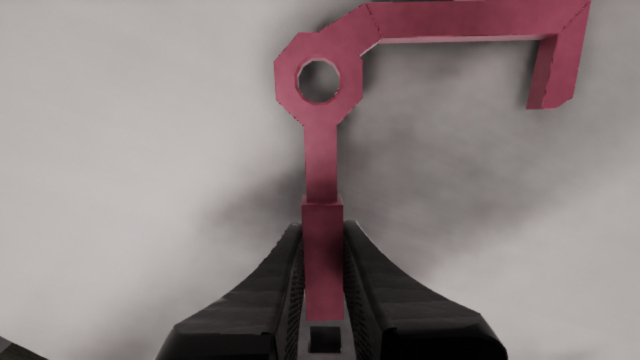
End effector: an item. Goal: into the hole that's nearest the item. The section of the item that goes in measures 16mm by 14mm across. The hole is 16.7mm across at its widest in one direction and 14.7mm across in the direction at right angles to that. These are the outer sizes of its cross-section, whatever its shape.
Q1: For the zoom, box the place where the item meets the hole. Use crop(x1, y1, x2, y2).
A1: crop(230, 120, 470, 360)
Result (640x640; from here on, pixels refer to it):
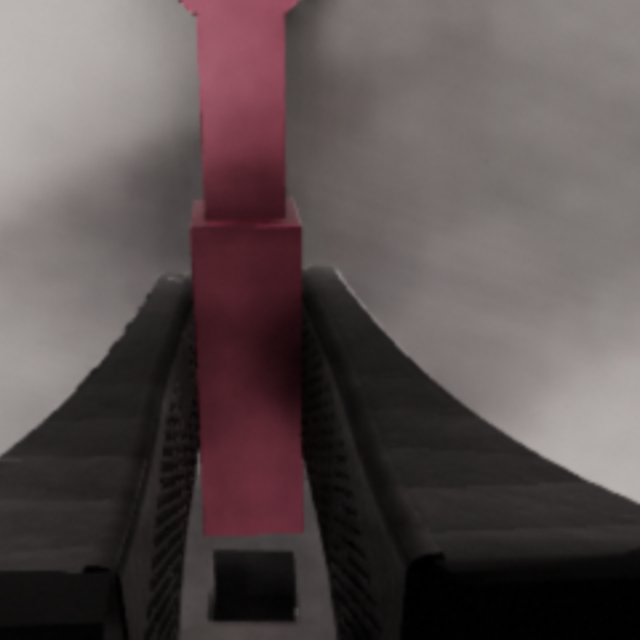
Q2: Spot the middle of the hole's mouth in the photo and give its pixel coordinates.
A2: (252, 584)
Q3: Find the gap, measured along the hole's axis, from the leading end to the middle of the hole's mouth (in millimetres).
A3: 29.7 mm
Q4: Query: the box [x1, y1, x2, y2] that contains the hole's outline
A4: [206, 550, 297, 622]
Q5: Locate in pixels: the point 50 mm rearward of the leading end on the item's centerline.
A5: (245, 223)
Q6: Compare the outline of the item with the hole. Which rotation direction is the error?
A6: Counterclockwise
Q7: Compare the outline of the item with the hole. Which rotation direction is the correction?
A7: Clockwise
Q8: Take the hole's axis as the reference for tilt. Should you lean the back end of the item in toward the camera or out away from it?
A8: toward
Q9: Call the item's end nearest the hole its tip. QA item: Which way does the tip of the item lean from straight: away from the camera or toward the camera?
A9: The tip leans 10° toward the camera.
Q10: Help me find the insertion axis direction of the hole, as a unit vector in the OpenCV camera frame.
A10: [0.03, 0.92, 0.40]
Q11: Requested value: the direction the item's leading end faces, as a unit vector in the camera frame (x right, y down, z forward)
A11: [0.03, 0.97, 0.24]
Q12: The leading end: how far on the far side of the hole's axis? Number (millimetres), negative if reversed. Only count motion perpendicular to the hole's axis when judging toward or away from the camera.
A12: -7.5
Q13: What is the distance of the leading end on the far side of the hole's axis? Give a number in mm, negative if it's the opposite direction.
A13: -7.5
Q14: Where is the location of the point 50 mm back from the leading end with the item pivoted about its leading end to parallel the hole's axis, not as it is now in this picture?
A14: (245, 248)
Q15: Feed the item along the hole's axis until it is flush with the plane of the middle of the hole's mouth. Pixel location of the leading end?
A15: (255, 622)
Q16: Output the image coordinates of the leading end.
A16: (252, 505)
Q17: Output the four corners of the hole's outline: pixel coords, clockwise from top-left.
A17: (212, 550), (294, 551), (297, 622), (206, 620)
